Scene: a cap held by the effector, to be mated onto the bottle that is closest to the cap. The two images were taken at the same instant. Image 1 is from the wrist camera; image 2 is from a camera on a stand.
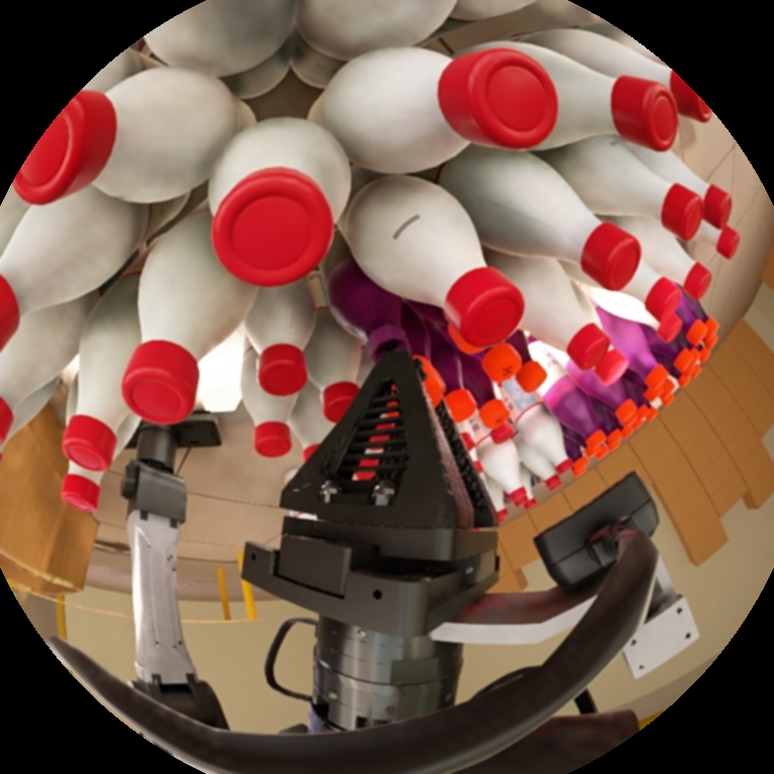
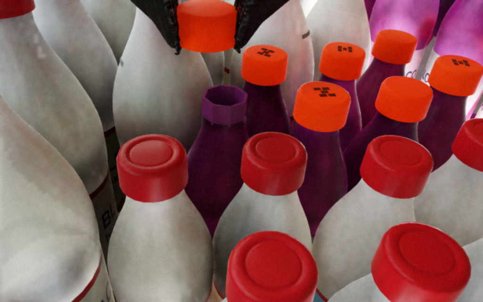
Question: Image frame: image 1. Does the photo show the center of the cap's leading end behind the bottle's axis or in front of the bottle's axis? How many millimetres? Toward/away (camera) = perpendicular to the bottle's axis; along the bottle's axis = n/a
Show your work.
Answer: Image 1: leading end at (403, 379), bottle at (391, 352)
Image 2: leading end at (206, 39), bottle at (225, 95)
Let g be the gap along the axis, d the offset away from image 1's camera, and s the offset to the right in image 1
s ≈ -0.2 mm
In image 1 it looks 14.1 mm out along the axis: 0.71 g + 0.7 d = 14.1
In image 2 it looks -10.0 mm across the axis (right is positive): 0.99 d + 0.13 s = -10.0
Solving: g = 29.8 mm, d = -10.1 mm
Answer: 10.1 mm in front

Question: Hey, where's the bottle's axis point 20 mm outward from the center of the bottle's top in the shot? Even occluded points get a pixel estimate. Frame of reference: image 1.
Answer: (403, 376)

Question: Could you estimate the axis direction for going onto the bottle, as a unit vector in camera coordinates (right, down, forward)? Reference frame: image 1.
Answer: [-0.30, -0.72, 0.63]

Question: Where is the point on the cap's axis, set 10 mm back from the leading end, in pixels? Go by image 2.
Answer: (206, 19)

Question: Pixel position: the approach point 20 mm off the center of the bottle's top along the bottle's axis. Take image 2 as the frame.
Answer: (226, 60)

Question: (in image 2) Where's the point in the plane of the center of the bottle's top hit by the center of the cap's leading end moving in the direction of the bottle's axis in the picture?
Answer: (206, 93)

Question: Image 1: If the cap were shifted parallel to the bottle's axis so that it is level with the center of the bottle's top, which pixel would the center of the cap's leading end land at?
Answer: (385, 341)
